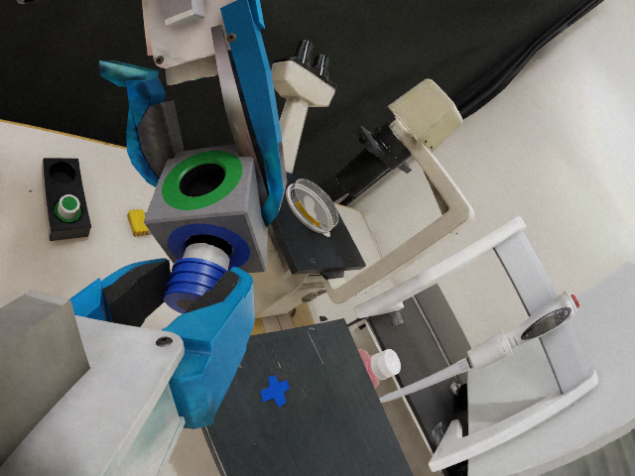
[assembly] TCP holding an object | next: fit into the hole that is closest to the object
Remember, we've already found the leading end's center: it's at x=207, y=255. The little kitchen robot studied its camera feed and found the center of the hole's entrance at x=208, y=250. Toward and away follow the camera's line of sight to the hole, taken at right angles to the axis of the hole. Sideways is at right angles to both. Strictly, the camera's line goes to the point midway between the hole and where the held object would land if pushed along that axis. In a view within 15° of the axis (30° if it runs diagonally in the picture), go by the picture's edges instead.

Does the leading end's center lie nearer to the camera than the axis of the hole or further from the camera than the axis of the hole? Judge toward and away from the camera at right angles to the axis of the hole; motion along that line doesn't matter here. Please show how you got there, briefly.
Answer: Leading end at x=207, y=255, hole at x=208, y=250
Gap along the axis ≈ 2.1 mm
Pushed straight in, it lands at x=207, y=253
Its miss has a component of 3.1 px further from the camera
Scale that way ≈ 0.78 px/mm
Offset = 3.1 / 0.78 = 4.0 mm
Answer: Further

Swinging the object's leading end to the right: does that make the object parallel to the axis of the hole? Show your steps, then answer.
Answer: Leading end at x=207, y=255
30 mm back along its center line: x=197, y=294
If it were straight, that would be at x=201, y=295
The difference has a component of 4.2 px to the left
At about 1.54 px/mm, that's 4.2 / 1.54 = 2.7 mm
Its back end leans asin(2.7 / 30) = 5° that way, so its leading end points to the right
Answer: No
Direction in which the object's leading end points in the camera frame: [0.02, -0.80, 0.60]
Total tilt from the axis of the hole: 5°
